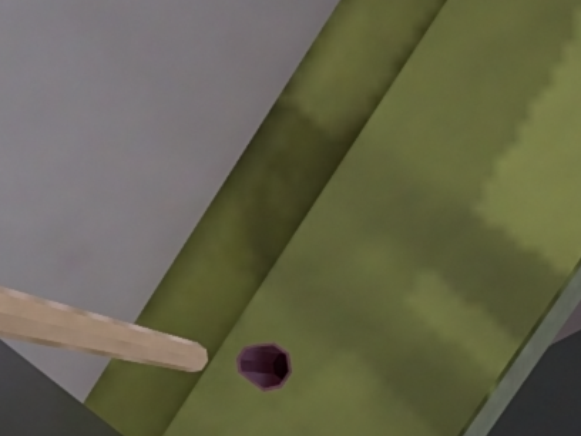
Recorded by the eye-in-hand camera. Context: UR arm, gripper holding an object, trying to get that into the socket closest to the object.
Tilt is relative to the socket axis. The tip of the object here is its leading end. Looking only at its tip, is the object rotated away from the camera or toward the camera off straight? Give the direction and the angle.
Toward the camera, 3°
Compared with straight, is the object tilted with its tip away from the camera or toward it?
It's tilted with its tip toward the camera.
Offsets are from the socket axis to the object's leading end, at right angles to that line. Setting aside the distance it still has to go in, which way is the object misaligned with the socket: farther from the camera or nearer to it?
Farther
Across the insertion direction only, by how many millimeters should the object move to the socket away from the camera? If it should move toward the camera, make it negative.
-5.0 mm
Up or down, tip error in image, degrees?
Down 3°
